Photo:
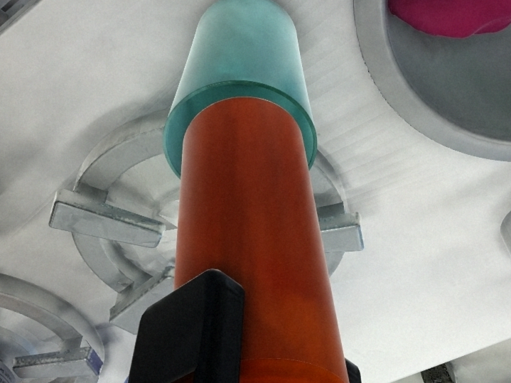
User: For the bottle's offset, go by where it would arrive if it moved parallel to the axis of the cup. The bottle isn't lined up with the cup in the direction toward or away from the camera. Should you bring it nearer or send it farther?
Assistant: Farther
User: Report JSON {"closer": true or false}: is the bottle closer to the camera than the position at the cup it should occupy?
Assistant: {"closer": true}
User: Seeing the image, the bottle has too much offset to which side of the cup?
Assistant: The right
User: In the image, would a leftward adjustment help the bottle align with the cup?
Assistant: Yes
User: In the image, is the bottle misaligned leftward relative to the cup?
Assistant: No
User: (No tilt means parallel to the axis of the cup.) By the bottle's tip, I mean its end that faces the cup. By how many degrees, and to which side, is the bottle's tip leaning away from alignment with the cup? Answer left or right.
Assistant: 4 degrees, left
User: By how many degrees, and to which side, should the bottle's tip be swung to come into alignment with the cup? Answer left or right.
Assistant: 4 degrees, right
